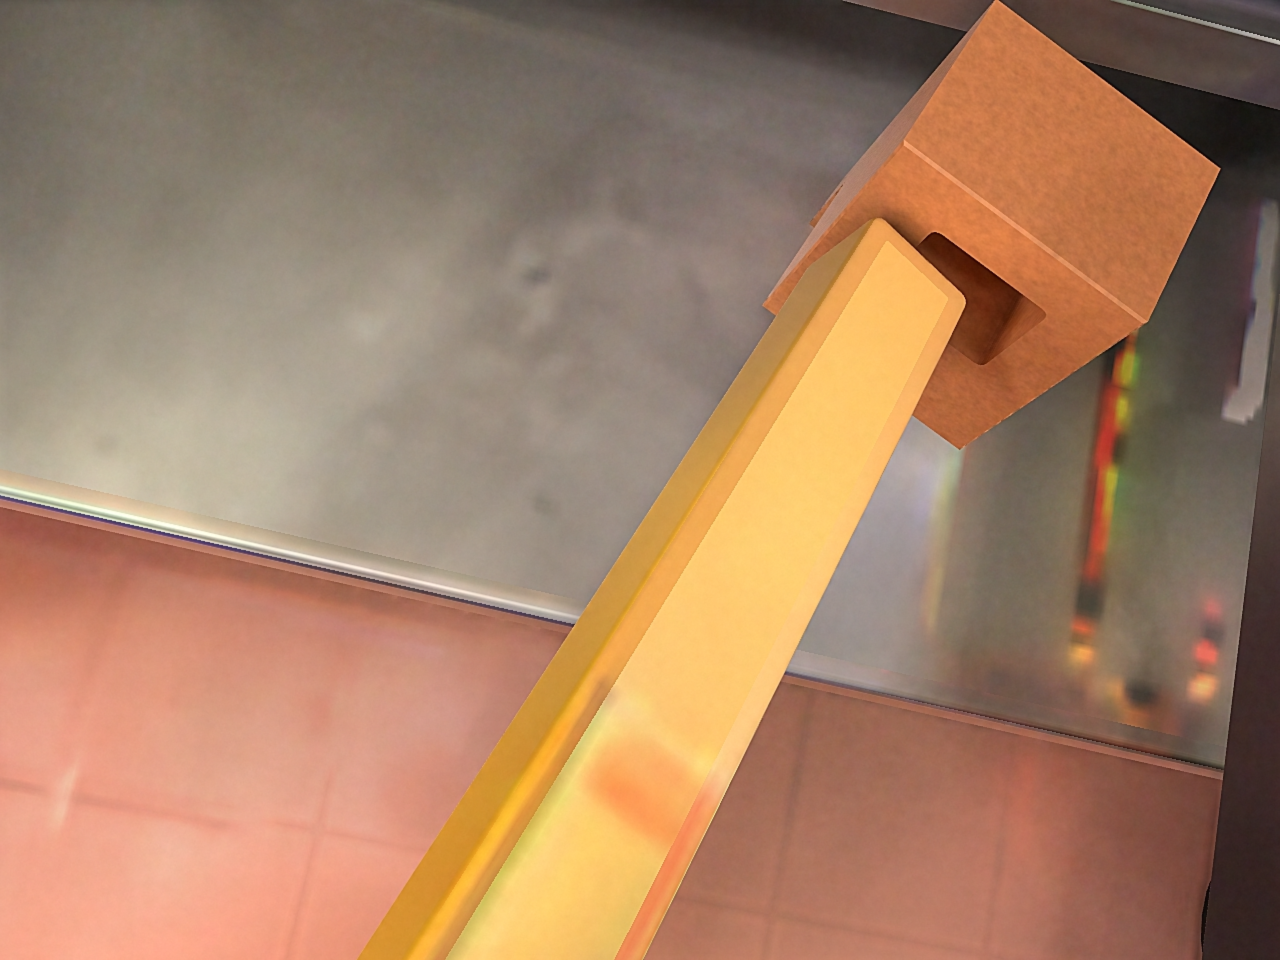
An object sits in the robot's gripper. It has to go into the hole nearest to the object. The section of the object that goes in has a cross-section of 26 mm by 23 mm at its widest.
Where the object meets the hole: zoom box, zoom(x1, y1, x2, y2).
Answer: zoom(560, 0, 1220, 660)
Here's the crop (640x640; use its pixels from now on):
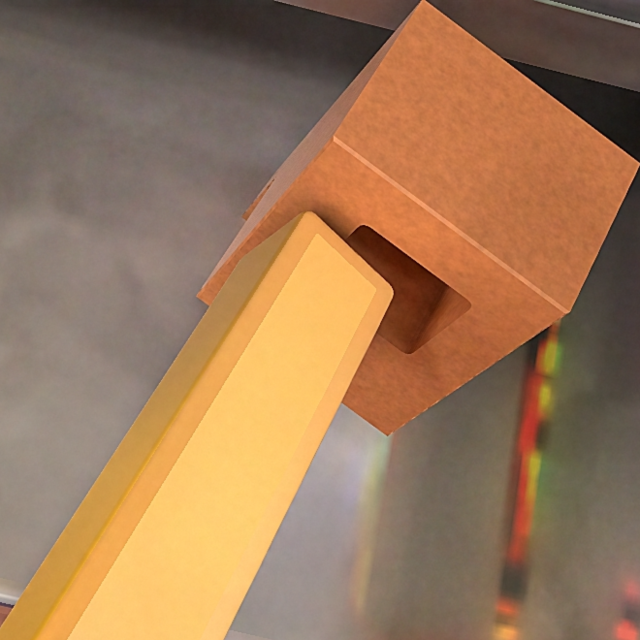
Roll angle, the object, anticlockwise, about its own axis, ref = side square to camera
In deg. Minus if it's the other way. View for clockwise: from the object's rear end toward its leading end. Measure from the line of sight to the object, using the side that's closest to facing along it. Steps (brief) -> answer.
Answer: Across its leading end, its midline runs from (274, 230) to (361, 310)
Square to the camera, that would run from (264, 241) to (371, 299)
So it's rolled about 19° clockwise
Answer: -19
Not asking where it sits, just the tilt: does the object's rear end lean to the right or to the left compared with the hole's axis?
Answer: Right
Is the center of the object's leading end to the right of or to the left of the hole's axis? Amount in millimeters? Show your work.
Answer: Leading end at (318, 270), hole at (386, 292)
Gap along the axis ≈ 3.7 mm
Pushed straight in, it lands at (325, 258)
Its miss has a component of 69.8 px to the left
Scale that way ≈ 4.99 px/mm
Offset = 69.8 / 4.99 = 14.0 mm
Answer: Left, 14.0 mm
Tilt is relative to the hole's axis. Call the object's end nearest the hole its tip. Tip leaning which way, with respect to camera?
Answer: Away from the camera.
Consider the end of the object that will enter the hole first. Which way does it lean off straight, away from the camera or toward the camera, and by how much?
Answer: Away from the camera, 4°
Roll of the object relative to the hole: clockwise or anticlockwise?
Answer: Clockwise
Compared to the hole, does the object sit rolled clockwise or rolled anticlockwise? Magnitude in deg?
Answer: Clockwise, 9 degrees
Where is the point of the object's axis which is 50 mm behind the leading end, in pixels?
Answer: (216, 448)
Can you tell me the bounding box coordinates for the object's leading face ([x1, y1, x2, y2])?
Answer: [241, 203, 399, 331]
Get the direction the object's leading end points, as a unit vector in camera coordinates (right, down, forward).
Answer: [0.46, -0.72, 0.51]
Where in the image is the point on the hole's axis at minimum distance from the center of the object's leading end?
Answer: (379, 304)
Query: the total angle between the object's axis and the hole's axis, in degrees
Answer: 4 degrees
